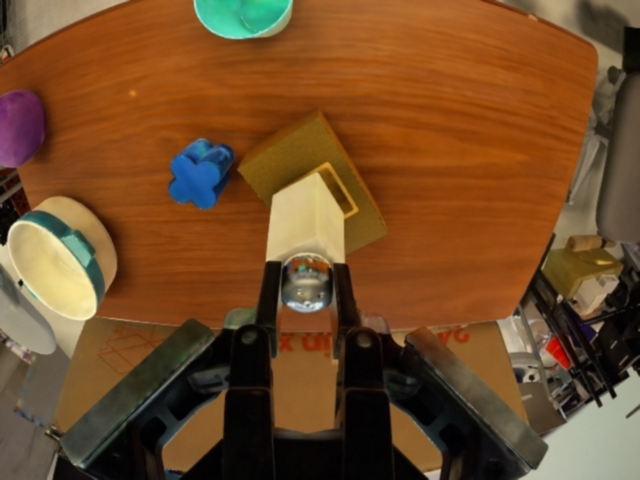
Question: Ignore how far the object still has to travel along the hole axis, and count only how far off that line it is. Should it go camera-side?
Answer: No.
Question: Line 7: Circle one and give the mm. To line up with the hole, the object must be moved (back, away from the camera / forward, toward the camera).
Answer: Back, away from the camera, 4 mm
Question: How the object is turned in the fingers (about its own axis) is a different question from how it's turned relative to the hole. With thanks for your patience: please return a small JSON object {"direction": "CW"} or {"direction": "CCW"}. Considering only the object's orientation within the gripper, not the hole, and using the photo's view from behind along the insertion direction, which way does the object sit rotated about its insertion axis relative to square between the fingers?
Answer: {"direction": "CCW"}
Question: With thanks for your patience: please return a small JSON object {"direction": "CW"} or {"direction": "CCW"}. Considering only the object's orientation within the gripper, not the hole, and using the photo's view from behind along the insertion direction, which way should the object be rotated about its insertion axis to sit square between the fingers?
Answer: {"direction": "CW"}
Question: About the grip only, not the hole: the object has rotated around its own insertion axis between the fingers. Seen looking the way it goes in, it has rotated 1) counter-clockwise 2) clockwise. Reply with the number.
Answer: 1
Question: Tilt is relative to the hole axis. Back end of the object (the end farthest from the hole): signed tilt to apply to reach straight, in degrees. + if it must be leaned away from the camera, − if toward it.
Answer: -4°
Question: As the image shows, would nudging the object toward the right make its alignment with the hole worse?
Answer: No
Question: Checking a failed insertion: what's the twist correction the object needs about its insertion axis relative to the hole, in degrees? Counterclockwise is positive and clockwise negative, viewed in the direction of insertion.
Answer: 2°
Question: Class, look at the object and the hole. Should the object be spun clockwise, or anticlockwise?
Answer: anticlockwise
